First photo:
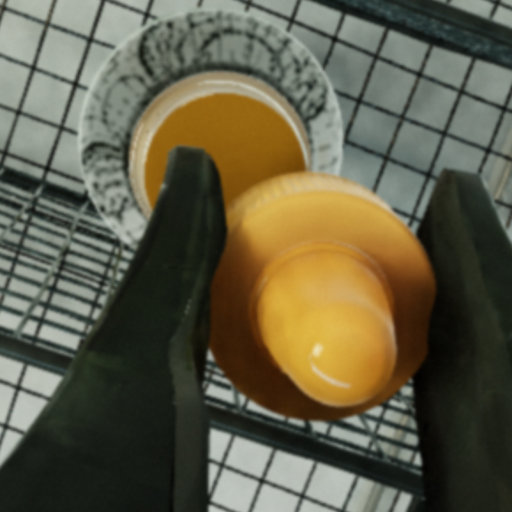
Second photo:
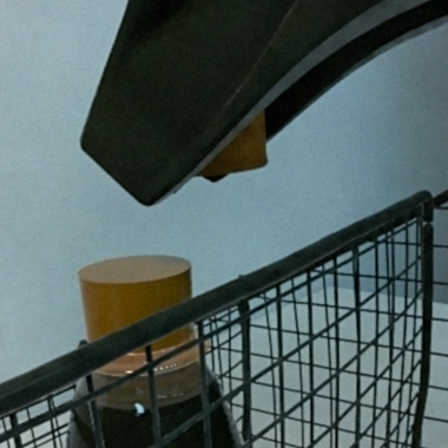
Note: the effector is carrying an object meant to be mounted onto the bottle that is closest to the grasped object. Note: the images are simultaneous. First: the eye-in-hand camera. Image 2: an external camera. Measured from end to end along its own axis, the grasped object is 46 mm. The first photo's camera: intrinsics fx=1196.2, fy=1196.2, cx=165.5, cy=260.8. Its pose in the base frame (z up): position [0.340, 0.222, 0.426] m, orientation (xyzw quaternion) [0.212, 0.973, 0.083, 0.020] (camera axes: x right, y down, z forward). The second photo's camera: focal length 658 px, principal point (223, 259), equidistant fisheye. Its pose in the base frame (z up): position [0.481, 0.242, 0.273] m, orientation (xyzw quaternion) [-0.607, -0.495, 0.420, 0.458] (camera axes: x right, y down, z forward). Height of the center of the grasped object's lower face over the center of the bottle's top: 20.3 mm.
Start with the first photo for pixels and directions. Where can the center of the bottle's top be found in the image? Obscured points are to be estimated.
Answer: (224, 175)
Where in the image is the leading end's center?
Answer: (306, 281)
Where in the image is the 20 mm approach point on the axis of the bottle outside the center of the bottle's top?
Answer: (231, 189)
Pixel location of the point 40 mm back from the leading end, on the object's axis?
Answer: (339, 349)
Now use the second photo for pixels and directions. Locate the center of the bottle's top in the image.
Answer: (134, 267)
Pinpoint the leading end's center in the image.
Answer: (199, 168)
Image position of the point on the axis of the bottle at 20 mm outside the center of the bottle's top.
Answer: (126, 177)
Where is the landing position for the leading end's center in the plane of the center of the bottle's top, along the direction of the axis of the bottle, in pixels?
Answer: (204, 257)
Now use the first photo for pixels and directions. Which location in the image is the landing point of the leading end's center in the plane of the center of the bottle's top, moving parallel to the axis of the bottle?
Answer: (292, 257)
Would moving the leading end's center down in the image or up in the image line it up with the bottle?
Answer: Up
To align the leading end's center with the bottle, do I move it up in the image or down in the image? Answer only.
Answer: Up
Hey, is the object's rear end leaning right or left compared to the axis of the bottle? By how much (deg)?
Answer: Left, 1°
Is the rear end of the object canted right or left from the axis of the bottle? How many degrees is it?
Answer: Left, 1°
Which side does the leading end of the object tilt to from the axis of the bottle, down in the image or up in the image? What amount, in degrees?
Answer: 0°
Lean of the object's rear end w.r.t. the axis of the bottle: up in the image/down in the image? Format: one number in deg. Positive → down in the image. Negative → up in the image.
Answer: 0
